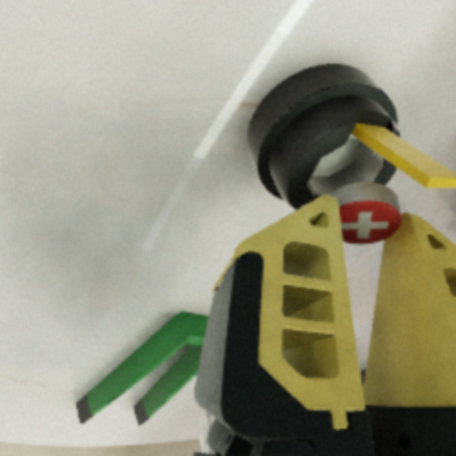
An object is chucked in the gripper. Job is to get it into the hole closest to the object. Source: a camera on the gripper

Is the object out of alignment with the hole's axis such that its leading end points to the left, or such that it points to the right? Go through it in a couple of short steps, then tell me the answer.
Leading end at (362, 204)
10 mm back along its center line: (364, 231)
If it were straight, that would be at (378, 228)
The difference has a component of 13.3 px to the left
At about 3.44 px/mm, that's 13.3 / 3.44 = 3.9 mm
Its tail end leans asin(3.9 / 10) = 23° that way, so its leading end points to the right
Answer: right
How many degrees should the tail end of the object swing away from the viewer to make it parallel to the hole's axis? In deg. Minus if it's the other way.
8
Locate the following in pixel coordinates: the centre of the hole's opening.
(345, 178)
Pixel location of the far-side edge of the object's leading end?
(372, 222)
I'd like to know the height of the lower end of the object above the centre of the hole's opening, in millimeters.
11.4
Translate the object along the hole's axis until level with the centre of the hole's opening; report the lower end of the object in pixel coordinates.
(345, 178)
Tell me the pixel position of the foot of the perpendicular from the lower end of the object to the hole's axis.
(362, 203)
